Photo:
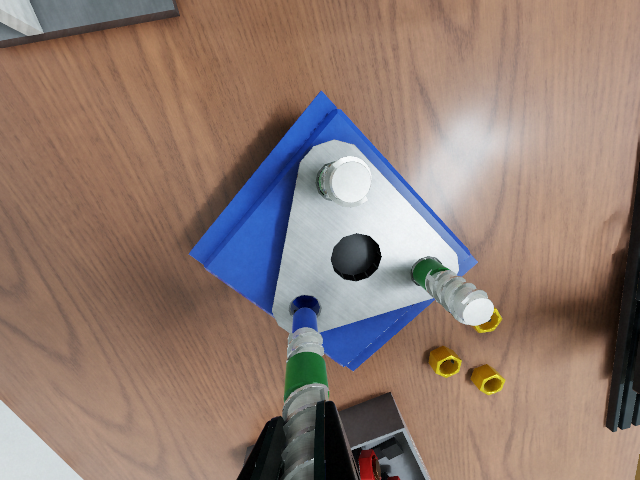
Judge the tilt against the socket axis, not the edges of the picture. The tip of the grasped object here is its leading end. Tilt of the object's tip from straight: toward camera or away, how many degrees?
Toward, 3°
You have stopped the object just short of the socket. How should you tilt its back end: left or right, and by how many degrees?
Left, 2°
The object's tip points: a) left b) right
a
